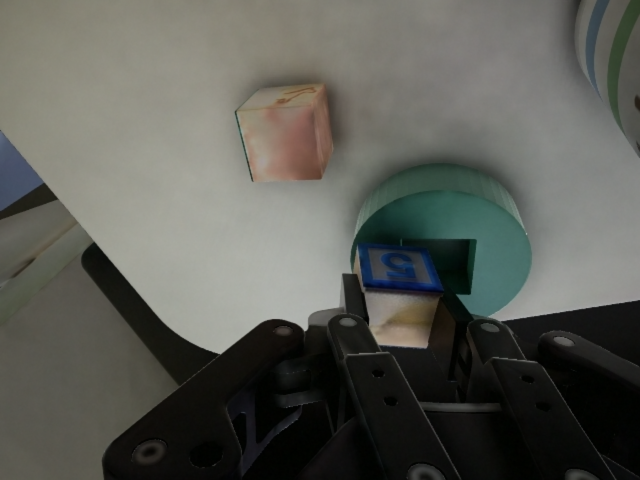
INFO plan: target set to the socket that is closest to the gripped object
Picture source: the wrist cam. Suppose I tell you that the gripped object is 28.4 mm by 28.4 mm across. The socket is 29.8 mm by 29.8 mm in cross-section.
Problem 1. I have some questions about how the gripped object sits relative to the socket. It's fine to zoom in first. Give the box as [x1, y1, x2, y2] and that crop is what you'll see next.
[220, 80, 550, 410]
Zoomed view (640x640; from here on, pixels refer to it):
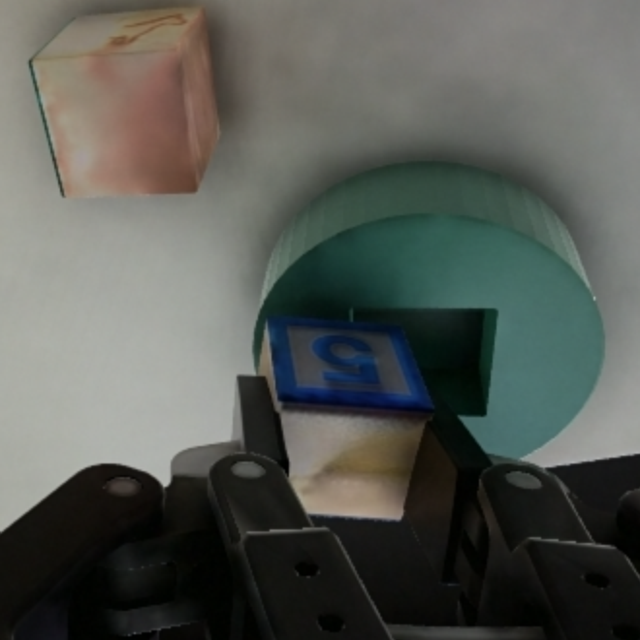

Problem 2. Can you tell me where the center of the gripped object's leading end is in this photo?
(323, 374)

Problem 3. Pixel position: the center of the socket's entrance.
(420, 363)

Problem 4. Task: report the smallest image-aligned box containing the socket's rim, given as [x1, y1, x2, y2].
[349, 307, 498, 416]

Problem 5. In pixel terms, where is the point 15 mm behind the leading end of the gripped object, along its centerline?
(332, 418)

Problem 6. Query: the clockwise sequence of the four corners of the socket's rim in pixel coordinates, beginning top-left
(349, 307), (498, 308), (486, 416), (351, 412)

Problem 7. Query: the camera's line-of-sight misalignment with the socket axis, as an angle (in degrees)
39°

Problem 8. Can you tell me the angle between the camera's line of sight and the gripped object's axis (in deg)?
37°

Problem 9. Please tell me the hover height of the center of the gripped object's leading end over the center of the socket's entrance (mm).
6.6 mm

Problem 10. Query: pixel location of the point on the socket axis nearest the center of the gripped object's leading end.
(421, 383)

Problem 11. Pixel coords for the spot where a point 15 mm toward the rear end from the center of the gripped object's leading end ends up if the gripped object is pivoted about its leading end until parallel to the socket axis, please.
(318, 422)

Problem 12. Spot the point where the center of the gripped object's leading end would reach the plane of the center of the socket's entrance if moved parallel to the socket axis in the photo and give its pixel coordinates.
(324, 355)

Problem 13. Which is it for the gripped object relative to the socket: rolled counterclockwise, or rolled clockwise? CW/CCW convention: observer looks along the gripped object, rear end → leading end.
Clockwise

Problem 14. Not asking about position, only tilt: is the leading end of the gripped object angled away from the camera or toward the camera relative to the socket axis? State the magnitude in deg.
Away, 4°

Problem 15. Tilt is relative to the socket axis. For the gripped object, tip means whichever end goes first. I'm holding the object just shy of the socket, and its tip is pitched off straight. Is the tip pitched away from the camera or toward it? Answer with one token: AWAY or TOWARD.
AWAY

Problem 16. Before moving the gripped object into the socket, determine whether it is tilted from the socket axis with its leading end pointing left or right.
Left

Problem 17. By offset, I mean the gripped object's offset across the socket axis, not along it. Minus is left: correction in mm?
20.6 mm

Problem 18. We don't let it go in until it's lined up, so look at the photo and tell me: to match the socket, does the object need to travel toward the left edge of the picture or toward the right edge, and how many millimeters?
Toward the right edge, 20.6 mm

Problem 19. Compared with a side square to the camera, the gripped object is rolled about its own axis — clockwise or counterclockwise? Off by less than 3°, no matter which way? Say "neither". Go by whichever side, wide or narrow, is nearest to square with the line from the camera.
Clockwise

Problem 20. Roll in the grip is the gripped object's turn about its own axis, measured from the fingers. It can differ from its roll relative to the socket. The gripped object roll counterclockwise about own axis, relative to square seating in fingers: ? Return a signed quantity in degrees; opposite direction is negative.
-2
